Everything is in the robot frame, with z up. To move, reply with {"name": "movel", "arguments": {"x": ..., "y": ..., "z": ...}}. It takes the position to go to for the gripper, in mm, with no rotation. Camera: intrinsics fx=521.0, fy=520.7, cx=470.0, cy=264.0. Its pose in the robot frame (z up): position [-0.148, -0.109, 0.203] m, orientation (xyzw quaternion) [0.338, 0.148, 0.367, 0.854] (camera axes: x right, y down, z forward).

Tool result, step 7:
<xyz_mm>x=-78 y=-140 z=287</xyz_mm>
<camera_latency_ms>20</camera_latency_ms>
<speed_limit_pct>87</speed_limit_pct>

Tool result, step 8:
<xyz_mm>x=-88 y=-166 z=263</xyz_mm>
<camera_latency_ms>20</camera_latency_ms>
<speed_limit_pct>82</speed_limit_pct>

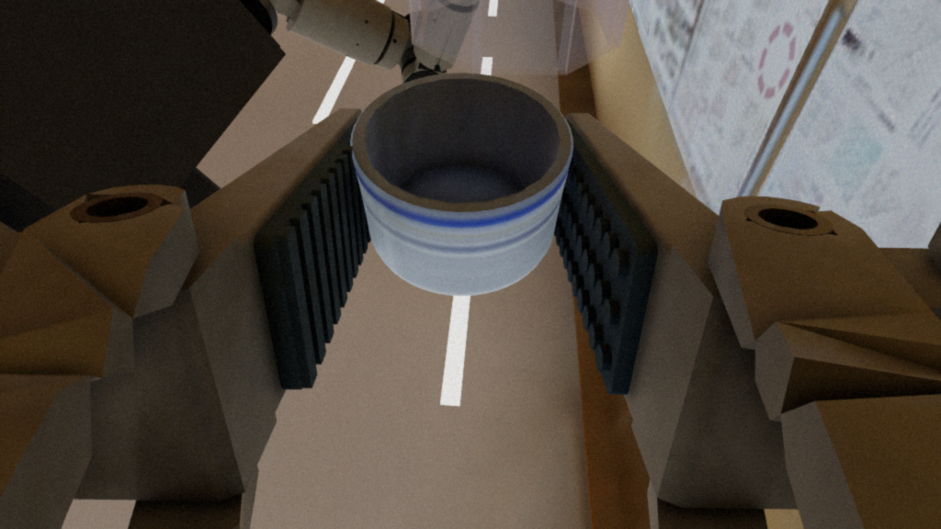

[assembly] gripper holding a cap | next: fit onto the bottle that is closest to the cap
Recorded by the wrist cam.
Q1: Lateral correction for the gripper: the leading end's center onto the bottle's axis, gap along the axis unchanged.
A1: {"name": "movel", "arguments": {"x": -82, "y": -162, "z": 263}}
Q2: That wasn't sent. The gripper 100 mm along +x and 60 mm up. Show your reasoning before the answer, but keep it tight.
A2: Now at x=-88 y=-166 z=263
Move by x=100 y=0 z=60
x: -88 + 100 = 12
y: -166 + 0 = -166
z: 263 + 60 = 323
So: {"name": "movel", "arguments": {"x": 12, "y": -166, "z": 323}}
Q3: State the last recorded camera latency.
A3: 20 ms
